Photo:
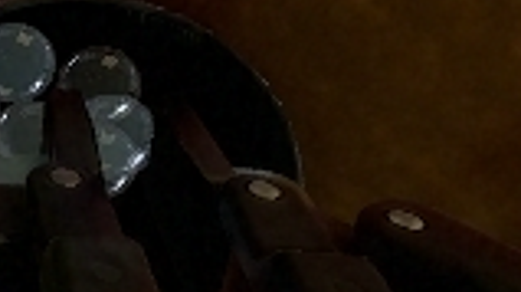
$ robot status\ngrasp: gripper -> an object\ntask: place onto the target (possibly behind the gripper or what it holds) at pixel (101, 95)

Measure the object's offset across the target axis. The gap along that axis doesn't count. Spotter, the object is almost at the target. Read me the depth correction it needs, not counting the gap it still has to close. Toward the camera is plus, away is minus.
+2 mm
